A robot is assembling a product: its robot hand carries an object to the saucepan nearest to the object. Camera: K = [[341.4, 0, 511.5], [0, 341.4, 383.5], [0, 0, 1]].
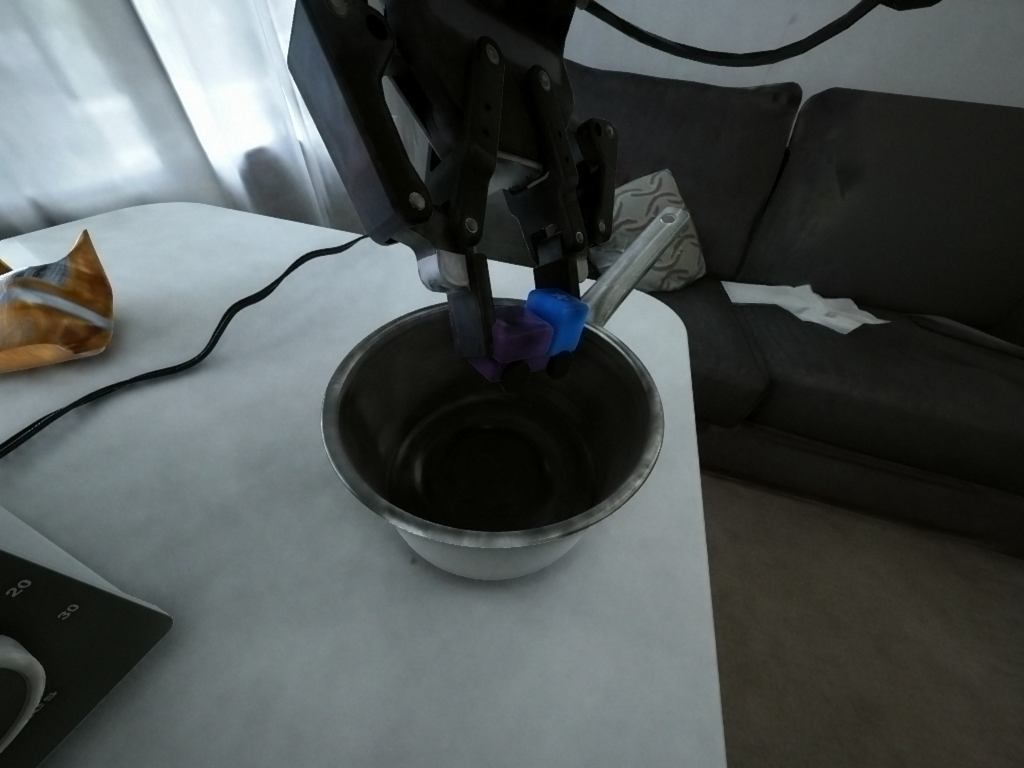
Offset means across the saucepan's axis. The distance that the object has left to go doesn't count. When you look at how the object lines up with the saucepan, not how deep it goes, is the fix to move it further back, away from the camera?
Yes

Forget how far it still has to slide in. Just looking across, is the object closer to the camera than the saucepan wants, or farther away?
closer

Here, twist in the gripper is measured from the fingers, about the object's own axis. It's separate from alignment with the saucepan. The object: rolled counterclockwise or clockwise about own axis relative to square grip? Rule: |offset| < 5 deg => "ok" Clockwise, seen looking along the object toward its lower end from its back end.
ok

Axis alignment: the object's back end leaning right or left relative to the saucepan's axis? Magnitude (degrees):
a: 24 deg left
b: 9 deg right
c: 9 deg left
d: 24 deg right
b

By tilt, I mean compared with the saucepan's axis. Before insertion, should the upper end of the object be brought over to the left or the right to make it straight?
left

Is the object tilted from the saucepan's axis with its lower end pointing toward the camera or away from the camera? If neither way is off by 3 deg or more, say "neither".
Toward
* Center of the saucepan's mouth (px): [497, 379]
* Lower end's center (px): [519, 371]
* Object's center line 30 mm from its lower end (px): [536, 310]
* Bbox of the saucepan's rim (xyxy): [333, 300, 654, 530]
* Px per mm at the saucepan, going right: 2.1
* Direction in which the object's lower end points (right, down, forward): [-0.22, 0.81, 0.54]
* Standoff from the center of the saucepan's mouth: 8.4 mm
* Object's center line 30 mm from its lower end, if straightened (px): [524, 315]
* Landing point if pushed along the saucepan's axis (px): [518, 385]
